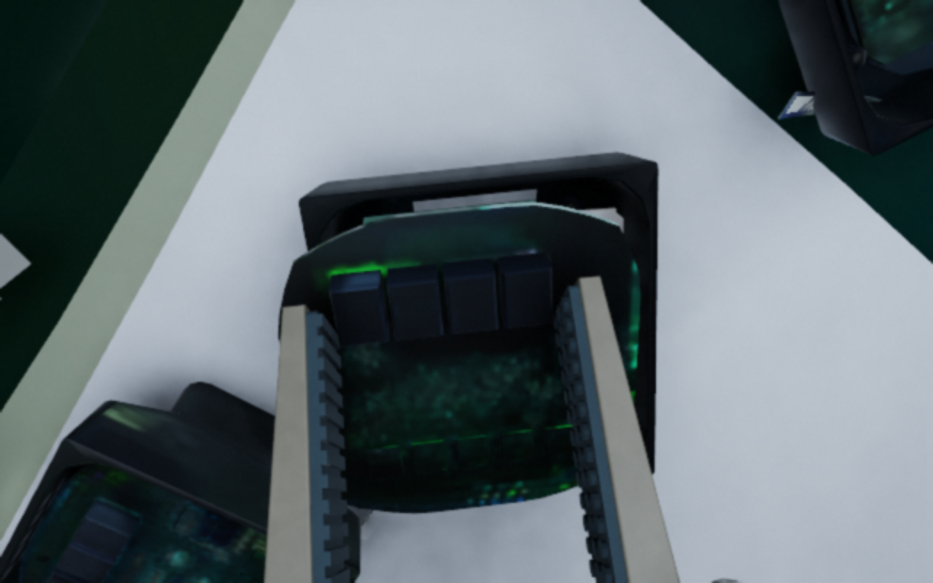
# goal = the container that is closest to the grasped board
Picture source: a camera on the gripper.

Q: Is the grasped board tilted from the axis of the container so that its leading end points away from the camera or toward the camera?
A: Toward
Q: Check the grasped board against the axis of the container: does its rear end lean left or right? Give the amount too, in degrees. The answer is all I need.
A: 0°
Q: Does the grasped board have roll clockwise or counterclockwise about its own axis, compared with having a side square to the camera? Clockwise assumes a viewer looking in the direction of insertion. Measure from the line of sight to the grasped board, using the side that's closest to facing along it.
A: Clockwise
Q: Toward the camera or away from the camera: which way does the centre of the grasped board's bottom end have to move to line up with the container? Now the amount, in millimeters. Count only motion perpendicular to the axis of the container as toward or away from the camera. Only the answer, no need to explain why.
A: Away, 4.0 mm
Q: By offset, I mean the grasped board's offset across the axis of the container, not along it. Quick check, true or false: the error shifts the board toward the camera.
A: True
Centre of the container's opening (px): (493, 350)
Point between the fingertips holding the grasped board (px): (443, 303)
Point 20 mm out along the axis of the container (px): (501, 387)
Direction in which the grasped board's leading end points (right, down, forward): [-0.09, -0.48, 0.87]
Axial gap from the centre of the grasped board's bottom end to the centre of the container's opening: 7.1 mm
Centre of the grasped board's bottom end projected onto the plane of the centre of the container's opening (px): (461, 342)
